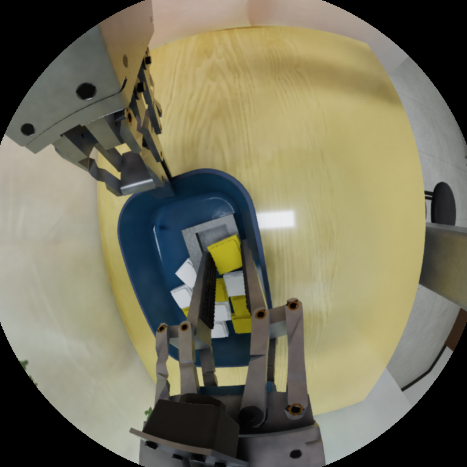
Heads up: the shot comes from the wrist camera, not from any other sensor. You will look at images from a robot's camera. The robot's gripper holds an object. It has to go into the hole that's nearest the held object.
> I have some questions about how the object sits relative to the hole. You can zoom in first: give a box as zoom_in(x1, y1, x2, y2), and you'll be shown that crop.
zoom_in(170, 180, 280, 290)
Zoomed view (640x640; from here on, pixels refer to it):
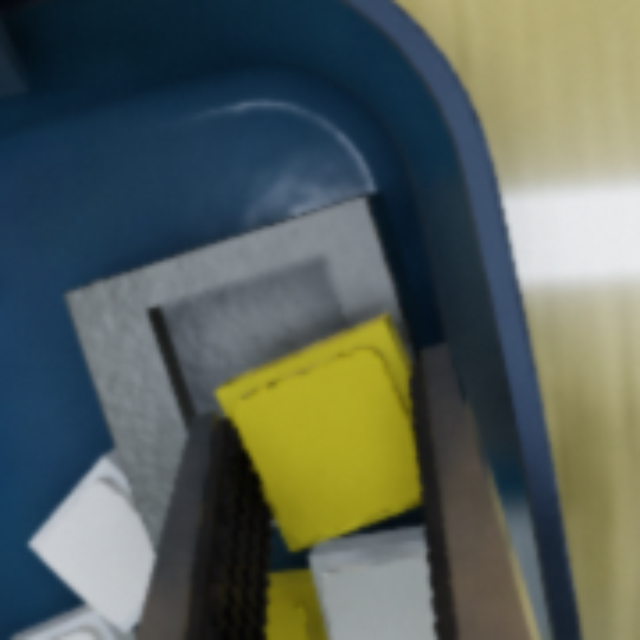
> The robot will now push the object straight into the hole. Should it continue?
No. Twist the object 6° clockwise, as seen from its rear end. Shift the object 17.4 mm left and 6.5 mm up in the image. Then guide it straight in.
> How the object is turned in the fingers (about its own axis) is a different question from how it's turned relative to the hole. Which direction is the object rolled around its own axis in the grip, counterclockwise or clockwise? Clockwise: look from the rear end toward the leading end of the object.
counterclockwise
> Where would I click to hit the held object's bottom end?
(343, 427)
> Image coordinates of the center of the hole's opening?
(262, 373)
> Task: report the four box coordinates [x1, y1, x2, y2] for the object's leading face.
[227, 312, 459, 534]
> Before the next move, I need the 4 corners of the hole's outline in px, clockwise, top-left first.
(146, 309), (323, 253), (382, 437), (205, 484)
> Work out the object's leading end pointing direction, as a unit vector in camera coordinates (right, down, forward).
[0.10, -0.14, 0.99]
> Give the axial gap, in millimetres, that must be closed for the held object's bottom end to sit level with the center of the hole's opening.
13.9 mm
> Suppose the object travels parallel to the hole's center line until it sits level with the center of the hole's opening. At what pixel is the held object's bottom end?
(353, 409)
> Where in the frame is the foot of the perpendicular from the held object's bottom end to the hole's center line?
(245, 388)
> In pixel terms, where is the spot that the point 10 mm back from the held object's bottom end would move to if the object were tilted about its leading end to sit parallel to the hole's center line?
(334, 441)
